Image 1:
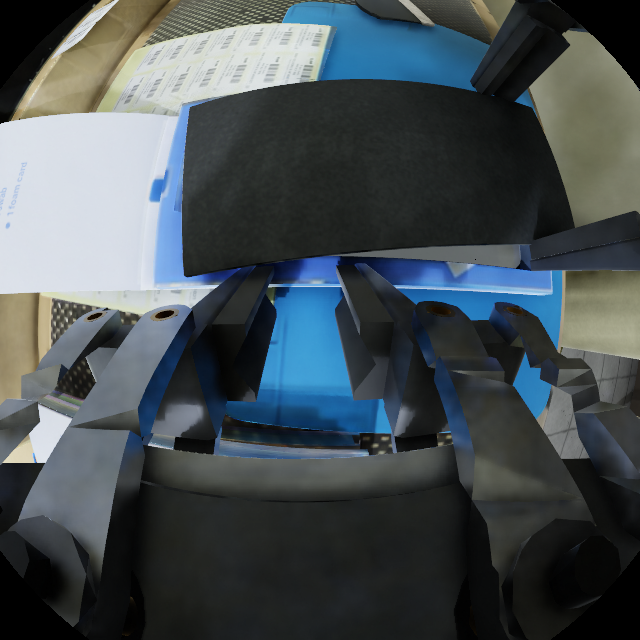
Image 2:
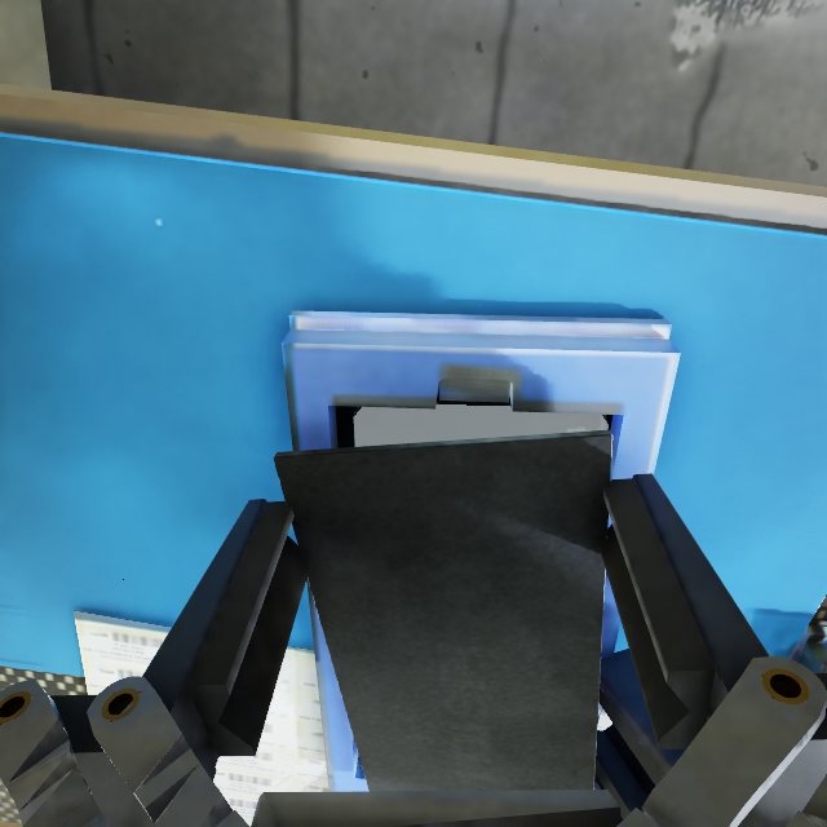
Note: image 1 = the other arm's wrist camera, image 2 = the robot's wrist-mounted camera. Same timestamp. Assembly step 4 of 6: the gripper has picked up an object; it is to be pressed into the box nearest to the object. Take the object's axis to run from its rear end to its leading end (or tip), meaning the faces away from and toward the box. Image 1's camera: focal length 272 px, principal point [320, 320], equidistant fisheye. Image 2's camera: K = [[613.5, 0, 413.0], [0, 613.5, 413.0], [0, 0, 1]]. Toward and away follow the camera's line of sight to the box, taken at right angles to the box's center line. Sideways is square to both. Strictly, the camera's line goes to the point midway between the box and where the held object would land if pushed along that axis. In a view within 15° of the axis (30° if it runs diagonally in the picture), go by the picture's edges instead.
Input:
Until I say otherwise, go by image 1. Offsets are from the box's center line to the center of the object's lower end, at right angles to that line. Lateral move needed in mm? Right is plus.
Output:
-4.2 mm
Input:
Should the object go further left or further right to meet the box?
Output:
left
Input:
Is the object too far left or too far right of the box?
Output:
right
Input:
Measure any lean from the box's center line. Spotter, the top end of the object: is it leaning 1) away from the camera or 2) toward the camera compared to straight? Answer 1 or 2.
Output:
2
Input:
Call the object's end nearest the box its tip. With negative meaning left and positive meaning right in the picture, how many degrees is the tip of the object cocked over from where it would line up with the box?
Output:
2°
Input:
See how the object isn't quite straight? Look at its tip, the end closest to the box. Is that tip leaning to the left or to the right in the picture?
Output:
Right
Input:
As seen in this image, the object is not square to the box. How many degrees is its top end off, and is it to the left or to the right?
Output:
2 degrees, to the left
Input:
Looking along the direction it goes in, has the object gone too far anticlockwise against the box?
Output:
Yes
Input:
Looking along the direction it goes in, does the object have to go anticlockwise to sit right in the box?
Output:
No
